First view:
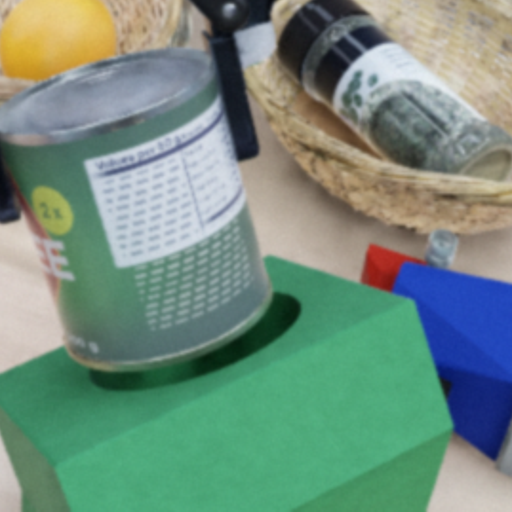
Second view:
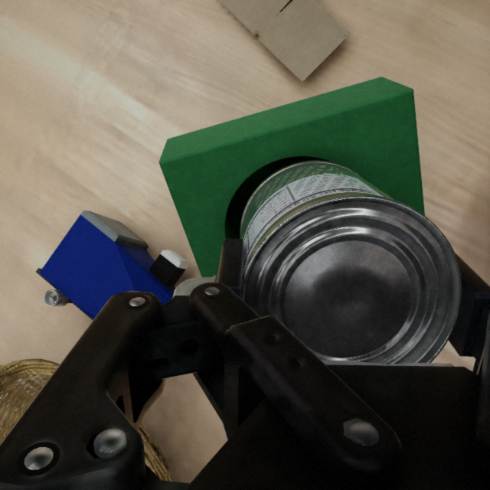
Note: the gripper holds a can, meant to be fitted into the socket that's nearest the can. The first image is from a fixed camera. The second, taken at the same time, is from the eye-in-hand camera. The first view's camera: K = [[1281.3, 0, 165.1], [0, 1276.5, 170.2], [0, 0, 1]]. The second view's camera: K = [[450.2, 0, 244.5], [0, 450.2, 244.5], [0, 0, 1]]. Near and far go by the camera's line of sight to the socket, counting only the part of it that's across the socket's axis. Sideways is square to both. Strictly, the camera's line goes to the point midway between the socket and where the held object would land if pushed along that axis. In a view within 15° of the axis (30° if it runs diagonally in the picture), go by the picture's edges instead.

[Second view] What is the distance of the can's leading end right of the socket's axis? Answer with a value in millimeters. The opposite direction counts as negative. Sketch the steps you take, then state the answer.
Leading end at (312, 232), socket at (297, 226)
Gap along the axis ≈ 10.6 mm
Pushed straight in, it lands at (307, 223)
Its miss has a component of 11.3 px right
Scale that way ≈ 2.1 px/mm
Offset = 11.3 / 2.1 = 5.4 mm
=> 5.4

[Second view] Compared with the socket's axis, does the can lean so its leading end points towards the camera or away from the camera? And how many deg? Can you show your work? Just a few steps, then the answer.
Leading end at (312, 232)
50 mm back along its center line: (333, 274)
If it were straight, that would be at (338, 293)
The difference has a component of 18.7 px towards the camera
At about 2.31 px/mm, that's 18.7 / 2.31 = 8.1 mm
Its tail end leans asin(8.1 / 50) = 9° that way, so its leading end points away from the camera
=> 9° away
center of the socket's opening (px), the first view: (194, 338)
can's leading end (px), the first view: (168, 314)
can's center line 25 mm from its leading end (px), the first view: (147, 243)
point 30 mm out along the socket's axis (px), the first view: (163, 250)
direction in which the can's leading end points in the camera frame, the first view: [0.26, 0.91, 0.33]
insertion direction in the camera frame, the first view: [0.32, 0.93, 0.18]
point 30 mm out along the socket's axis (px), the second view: (308, 257)
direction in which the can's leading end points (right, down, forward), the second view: [-0.01, -0.32, 0.95]
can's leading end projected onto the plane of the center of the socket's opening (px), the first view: (179, 345)
